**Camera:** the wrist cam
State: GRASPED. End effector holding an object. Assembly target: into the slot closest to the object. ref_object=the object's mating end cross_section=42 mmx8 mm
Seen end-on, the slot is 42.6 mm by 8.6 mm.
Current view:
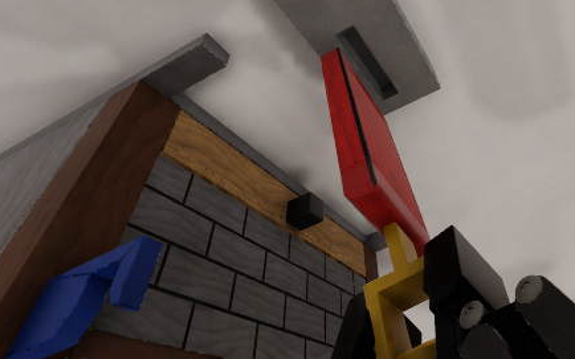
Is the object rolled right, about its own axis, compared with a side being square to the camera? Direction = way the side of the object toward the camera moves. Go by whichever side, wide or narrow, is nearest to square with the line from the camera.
no
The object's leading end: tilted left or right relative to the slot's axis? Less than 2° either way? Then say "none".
left
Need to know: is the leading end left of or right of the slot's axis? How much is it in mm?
left, 7 mm
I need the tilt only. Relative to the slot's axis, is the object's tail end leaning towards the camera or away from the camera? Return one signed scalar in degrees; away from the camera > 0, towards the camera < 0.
-5
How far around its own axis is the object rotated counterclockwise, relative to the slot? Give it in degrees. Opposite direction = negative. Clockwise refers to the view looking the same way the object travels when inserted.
-3
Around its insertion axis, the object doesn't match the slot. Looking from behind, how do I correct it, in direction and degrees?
Counter-clockwise by 3°
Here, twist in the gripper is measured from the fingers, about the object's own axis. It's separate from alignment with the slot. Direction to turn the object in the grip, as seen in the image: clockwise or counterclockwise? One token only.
counterclockwise
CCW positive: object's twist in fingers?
-15°
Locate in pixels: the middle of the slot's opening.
(369, 66)
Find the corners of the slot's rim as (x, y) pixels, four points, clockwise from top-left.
(334, 34), (353, 25), (398, 93), (383, 100)
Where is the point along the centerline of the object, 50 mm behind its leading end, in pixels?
(382, 182)
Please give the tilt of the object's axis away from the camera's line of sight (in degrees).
34°
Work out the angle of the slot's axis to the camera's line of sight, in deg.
36°
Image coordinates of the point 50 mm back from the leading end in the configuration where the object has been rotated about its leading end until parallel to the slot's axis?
(367, 194)
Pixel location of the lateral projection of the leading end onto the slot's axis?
(373, 87)
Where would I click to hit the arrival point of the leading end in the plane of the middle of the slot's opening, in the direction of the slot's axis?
(352, 68)
